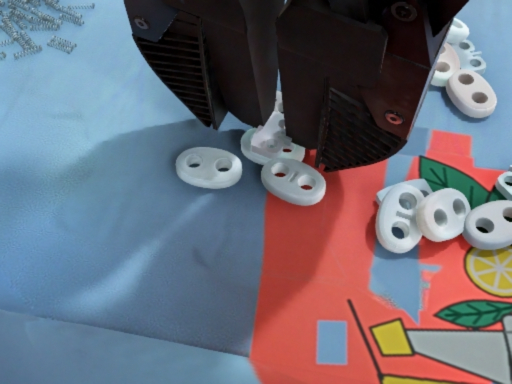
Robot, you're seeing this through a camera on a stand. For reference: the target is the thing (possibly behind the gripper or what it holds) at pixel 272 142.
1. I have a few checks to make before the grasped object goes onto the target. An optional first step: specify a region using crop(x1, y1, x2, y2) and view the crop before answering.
crop(210, 80, 340, 210)
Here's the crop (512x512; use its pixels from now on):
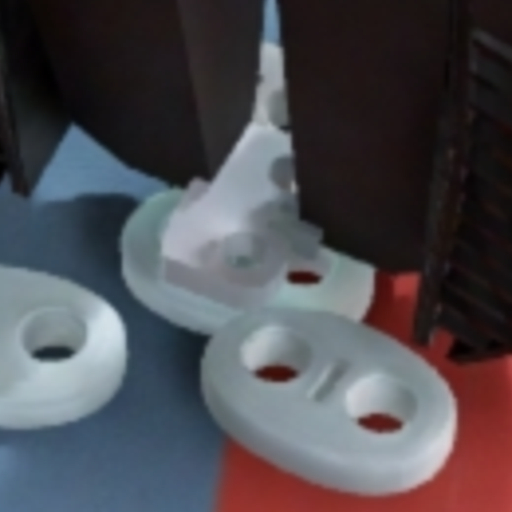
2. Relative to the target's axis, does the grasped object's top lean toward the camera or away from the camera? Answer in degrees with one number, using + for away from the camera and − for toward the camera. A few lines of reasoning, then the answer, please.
If it were straight, the grasped object would be seen about 42° from end-on
It's seen about 42° from end-on
Its top leans 42 - 42 = 0°
Answer: 0
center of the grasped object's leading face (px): (252, 231)
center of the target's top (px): (247, 246)
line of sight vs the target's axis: 41°
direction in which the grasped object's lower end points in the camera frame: [-0.08, 0.60, 0.79]
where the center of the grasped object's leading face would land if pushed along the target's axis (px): (252, 245)
